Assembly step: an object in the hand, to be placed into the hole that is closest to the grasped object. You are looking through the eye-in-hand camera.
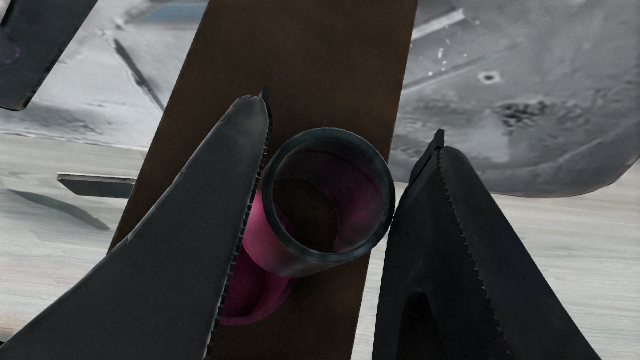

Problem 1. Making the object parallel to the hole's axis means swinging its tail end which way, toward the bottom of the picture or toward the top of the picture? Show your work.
Leading end at (292, 223)
20 mm back along its center line: (323, 199)
If it were straight, that would be at (341, 184)
The difference has a component of 17.4 px toward the bottom of the picture
At about 6.39 px/mm, that's 17.4 / 6.39 = 2.7 mm
Its tail end leans asin(2.7 / 20) = 8° that way, so its leading end points toward the top of the picture
So: Up

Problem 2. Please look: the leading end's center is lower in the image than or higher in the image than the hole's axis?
Higher

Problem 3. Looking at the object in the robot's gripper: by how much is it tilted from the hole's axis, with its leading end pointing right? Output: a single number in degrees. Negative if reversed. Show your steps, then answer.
Leading end at (292, 223)
20 mm back along its center line: (323, 199)
If it were straight, that would be at (341, 184)
The difference has a component of 17.4 px left
At about 6.31 px/mm, that's 17.4 / 6.31 = 2.8 mm
Its tail end leans asin(2.8 / 20) = 8° that way, so its leading end points right
So: 8
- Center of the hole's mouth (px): (232, 251)
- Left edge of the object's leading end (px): (238, 217)
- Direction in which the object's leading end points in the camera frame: [-0.27, 0.24, 0.93]
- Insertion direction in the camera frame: [-0.40, 0.35, 0.85]
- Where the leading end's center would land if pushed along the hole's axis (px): (283, 230)
